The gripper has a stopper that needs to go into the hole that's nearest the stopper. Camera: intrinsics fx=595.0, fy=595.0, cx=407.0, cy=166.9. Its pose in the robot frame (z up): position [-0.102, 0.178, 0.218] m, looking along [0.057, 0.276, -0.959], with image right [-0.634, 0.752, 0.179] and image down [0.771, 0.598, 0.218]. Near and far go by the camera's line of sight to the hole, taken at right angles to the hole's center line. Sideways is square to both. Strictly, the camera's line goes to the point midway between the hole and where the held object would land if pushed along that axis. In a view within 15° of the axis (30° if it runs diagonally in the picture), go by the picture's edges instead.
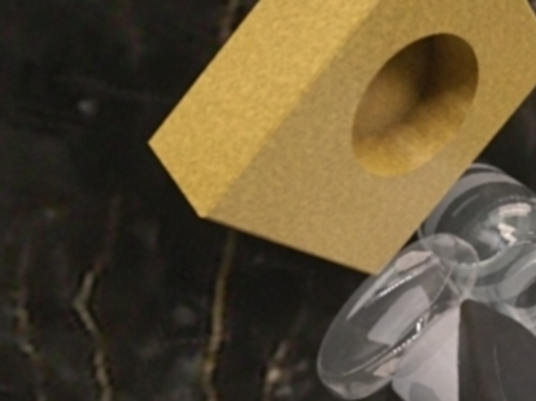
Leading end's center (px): [392, 306]
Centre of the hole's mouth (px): [418, 108]
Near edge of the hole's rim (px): [384, 63]
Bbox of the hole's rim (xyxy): [351, 32, 478, 175]
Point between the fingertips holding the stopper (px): [466, 353]
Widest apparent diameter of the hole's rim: 163 px
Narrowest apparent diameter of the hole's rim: 100 px
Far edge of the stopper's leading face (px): [421, 318]
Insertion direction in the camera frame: [-0.61, -0.55, 0.57]
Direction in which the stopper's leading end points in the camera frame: [-0.67, -0.56, 0.48]
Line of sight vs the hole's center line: 53°
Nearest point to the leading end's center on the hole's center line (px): [526, 193]
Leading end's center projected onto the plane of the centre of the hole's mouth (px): [296, 197]
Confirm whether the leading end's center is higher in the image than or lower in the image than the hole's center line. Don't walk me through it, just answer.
Lower
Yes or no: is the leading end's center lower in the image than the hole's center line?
Yes
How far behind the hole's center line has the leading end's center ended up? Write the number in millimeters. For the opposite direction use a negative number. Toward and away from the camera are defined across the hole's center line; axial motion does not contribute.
-10.4
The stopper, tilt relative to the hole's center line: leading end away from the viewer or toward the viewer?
Toward
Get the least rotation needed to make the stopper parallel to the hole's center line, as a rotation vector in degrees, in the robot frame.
[6, 1, -1]
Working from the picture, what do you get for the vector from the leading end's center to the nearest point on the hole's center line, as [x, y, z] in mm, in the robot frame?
[-33.9, 11.1, -9.1]
